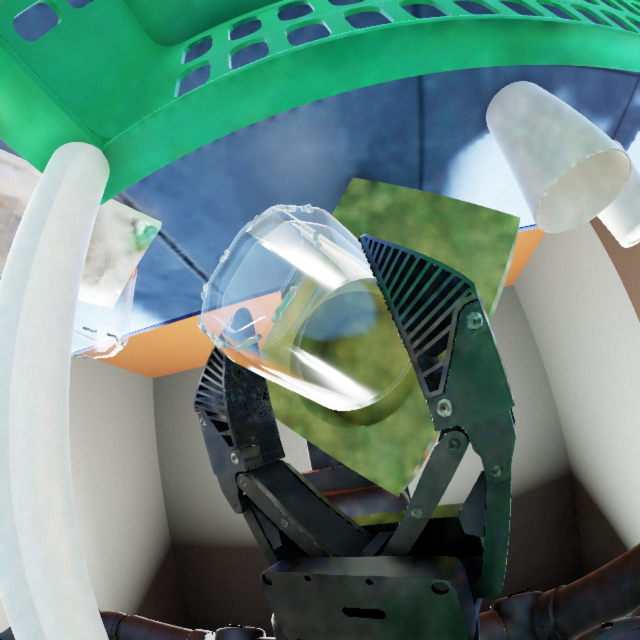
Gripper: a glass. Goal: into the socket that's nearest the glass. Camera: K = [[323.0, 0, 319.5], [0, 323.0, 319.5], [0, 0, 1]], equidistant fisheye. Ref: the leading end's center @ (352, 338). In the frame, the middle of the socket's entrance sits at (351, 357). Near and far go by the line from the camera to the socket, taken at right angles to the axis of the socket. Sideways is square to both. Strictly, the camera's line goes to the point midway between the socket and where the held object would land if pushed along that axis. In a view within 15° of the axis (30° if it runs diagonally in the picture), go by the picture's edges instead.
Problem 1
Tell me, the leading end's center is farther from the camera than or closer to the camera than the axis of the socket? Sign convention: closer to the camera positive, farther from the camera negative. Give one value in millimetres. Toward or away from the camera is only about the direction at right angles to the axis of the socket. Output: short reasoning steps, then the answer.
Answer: Leading end at (352, 338), socket at (351, 357)
Gap along the axis ≈ 12.2 mm
Pushed straight in, it lands at (359, 343)
Its miss has a component of 0.4 px closer to the camera
Scale that way ≈ 1.71 px/mm
Offset = 0.4 / 1.71 = 0.2 mm
=> 0.2
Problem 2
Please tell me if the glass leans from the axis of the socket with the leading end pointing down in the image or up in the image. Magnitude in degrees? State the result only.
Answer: Down, 1°
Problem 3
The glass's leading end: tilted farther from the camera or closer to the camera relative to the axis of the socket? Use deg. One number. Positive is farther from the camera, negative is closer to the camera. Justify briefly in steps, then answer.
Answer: If it were straight, the glass would be seen about 24° from end-on
It's seen about 40° from end-on
Its tail end leans 40 - 24 = 16° farther from the camera, so its leading end points closer to the camera
=> -16
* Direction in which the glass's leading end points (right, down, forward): [0.60, 0.40, 0.69]
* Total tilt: 15°
